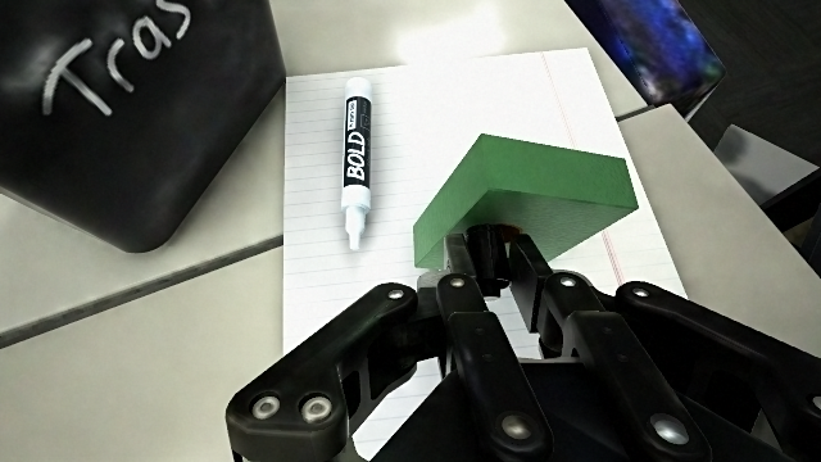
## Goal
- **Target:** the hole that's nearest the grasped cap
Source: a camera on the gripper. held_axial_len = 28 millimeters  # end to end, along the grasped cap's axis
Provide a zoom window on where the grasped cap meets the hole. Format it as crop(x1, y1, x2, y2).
crop(410, 190, 560, 340)
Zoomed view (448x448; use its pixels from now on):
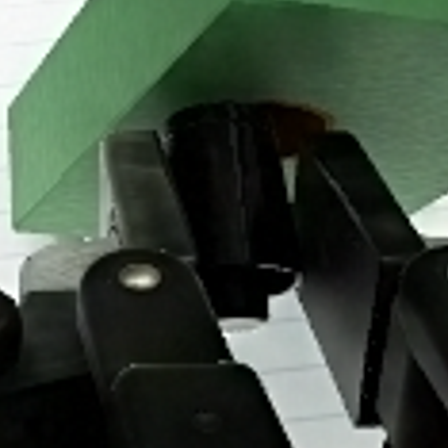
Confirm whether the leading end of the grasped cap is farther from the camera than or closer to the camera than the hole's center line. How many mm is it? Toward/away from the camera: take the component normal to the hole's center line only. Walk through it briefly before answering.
Leading end at (217, 122), hole at (248, 136)
Gap along the axis ≈ 2.1 mm
Pushed straight in, it lands at (215, 108)
Its miss has a component of 31.9 px closer to the camera
Scale that way ≈ 2.86 px/mm
Offset = 31.9 / 2.86 = 11.2 mm
Final answer: 11.2 mm closer
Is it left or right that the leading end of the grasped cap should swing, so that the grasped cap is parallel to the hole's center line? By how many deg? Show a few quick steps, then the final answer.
Leading end at (217, 122)
20 mm back along its center line: (229, 264)
If it were straight, that would be at (233, 263)
The difference has a component of 3.4 px left
At about 7.84 px/mm, that's 3.4 / 7.84 = 0.4 mm
Its back end leans asin(0.4 / 20) = 1° that way, so its leading end points right
Final answer: 1° left
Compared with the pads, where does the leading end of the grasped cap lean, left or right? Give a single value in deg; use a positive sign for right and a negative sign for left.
-1
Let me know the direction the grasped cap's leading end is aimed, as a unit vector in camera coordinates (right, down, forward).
[-0.01, -0.92, 0.40]
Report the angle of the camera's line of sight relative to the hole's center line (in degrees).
67
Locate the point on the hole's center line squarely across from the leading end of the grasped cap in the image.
(250, 150)
